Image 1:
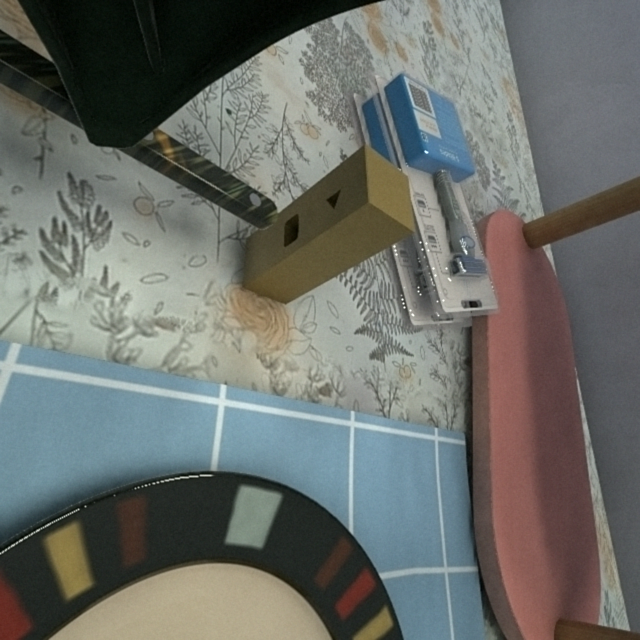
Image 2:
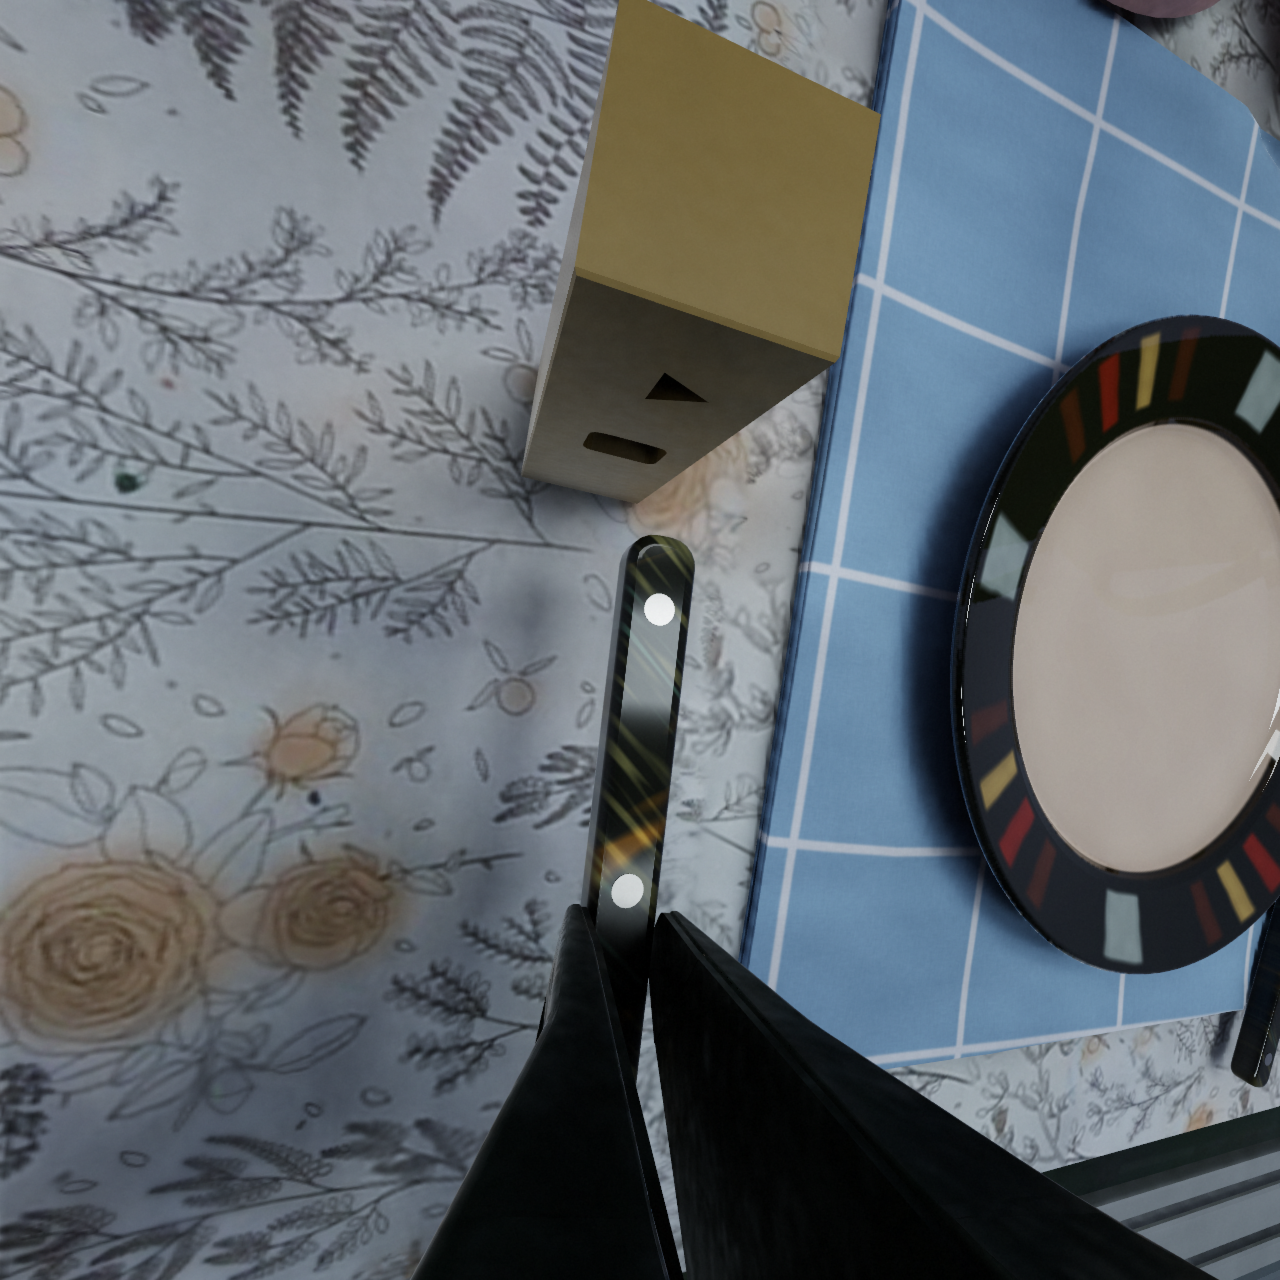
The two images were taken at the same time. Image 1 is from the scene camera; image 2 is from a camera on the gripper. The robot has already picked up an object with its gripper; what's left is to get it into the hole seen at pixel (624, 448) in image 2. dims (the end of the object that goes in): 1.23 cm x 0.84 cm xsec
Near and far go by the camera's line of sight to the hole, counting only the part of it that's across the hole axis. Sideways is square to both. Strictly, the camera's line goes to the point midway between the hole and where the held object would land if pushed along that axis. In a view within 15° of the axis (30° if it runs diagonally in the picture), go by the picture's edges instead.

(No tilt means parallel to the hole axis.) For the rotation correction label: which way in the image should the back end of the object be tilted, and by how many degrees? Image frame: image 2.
Left, 3°
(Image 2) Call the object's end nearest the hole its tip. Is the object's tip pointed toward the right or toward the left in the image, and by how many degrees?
Toward the left, 3°
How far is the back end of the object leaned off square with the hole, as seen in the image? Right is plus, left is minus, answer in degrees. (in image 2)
3°
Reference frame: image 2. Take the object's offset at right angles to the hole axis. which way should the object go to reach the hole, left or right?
left
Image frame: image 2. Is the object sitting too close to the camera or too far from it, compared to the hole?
Too close
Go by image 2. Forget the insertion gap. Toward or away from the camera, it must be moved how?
Away from the camera
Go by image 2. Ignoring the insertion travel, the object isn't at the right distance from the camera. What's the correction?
Move it farther from the camera.
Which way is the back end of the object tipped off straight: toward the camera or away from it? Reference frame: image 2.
The back end is tipped toward the camera.
